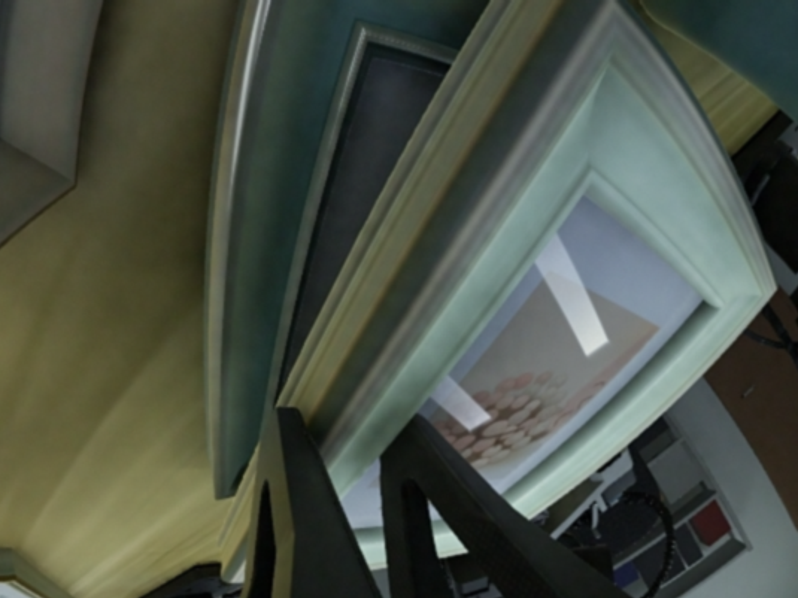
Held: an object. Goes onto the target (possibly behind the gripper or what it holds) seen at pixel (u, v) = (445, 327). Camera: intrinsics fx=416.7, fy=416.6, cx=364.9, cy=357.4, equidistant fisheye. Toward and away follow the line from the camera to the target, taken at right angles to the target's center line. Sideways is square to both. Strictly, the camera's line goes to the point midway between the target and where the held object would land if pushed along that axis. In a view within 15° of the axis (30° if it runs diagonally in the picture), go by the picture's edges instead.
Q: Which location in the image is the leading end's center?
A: [495, 410]

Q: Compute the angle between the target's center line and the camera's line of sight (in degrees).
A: 61°

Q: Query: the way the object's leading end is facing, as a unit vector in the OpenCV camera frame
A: [-0.26, -0.72, 0.65]

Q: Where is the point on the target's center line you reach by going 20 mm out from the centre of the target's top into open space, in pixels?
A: [479, 376]

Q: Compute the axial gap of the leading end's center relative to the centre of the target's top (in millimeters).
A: 26.2 mm

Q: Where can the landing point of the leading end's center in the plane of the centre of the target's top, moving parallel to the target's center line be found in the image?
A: [456, 349]

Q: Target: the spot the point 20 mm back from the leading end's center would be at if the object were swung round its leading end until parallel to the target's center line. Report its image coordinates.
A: [527, 461]

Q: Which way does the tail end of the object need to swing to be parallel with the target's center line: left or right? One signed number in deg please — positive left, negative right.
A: -4

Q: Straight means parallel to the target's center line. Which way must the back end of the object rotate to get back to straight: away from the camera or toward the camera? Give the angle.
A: Away from the camera, 11°

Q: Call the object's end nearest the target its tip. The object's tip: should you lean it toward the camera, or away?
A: toward

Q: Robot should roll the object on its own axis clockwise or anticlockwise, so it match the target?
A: anticlockwise

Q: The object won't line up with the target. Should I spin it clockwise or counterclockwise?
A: Spin it 11° counterclockwise.

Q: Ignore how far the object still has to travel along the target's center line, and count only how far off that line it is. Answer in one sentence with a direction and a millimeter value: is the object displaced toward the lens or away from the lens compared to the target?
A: It is displaced 17.5 mm away from the lens.

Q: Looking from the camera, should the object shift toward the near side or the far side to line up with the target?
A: Near side

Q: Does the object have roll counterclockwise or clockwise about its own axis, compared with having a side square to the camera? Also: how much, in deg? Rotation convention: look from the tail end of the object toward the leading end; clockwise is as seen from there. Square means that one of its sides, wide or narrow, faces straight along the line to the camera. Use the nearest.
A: Counterclockwise, 35°
